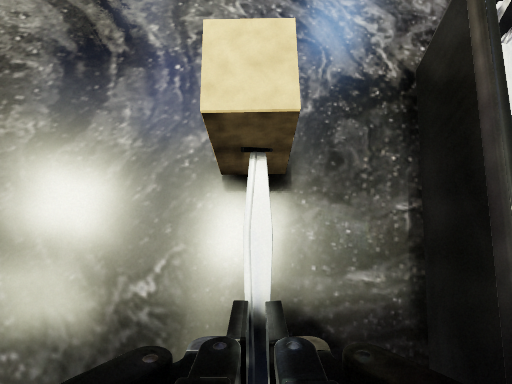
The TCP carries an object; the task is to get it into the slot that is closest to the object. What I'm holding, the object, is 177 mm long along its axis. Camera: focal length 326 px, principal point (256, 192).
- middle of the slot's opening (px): (256, 149)
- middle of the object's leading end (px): (258, 152)
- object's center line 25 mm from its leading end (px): (257, 207)
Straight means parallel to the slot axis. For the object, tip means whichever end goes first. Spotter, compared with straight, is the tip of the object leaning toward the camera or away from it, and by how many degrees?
Toward the camera, 9°
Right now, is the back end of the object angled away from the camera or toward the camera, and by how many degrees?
Away from the camera, 9 degrees
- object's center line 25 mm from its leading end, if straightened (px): (259, 206)
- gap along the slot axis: 1 mm
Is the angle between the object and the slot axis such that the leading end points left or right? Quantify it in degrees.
1° right
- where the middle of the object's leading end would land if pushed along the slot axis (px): (258, 150)
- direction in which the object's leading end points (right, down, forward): [0.01, -0.99, 0.13]
